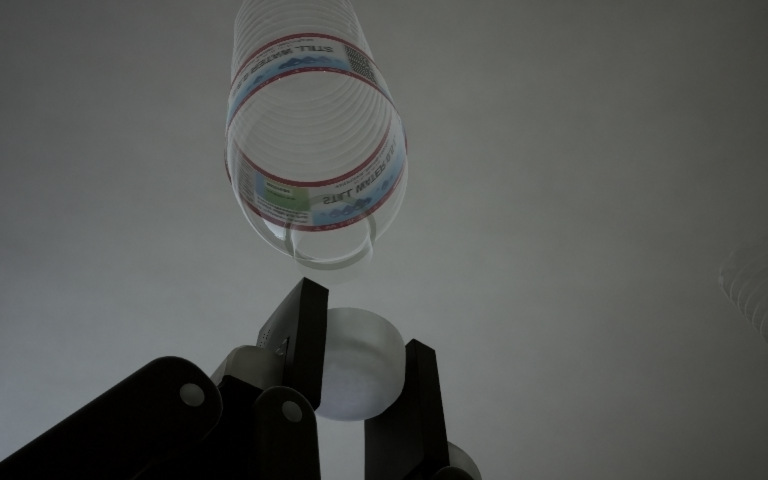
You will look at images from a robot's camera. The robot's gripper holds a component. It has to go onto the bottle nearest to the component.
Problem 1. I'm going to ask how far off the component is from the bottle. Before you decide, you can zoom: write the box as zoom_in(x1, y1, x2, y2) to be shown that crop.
zoom_in(200, 220, 440, 460)
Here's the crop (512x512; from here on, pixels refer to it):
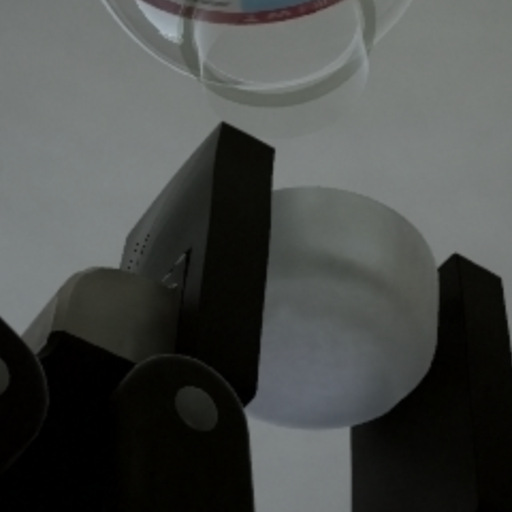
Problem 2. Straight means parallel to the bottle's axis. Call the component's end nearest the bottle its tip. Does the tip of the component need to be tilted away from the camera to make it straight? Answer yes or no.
no
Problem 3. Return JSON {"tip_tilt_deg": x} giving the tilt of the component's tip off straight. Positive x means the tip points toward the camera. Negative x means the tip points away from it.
{"tip_tilt_deg": -3}
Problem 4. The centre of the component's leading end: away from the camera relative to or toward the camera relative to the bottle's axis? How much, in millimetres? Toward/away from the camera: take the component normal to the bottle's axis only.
Away, 2 mm
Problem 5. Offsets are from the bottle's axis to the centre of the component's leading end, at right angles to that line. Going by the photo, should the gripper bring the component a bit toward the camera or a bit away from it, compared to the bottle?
A bit toward the camera, 2 mm.
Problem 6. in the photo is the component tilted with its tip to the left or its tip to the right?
right
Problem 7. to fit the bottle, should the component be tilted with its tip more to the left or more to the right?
left
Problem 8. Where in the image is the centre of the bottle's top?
[285, 74]
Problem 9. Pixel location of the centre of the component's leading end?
[314, 277]
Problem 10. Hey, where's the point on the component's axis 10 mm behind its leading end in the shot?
[309, 341]
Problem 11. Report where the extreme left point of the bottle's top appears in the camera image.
[201, 88]
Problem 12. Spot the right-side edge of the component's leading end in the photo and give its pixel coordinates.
[438, 270]
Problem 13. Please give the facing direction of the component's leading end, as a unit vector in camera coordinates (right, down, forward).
[0.01, -0.57, 0.82]
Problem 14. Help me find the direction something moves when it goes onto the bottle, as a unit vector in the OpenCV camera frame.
[-0.16, -0.60, 0.79]
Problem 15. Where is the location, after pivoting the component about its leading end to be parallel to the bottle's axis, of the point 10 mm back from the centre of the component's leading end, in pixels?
[325, 343]
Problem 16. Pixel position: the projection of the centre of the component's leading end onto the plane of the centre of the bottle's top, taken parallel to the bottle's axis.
[284, 87]
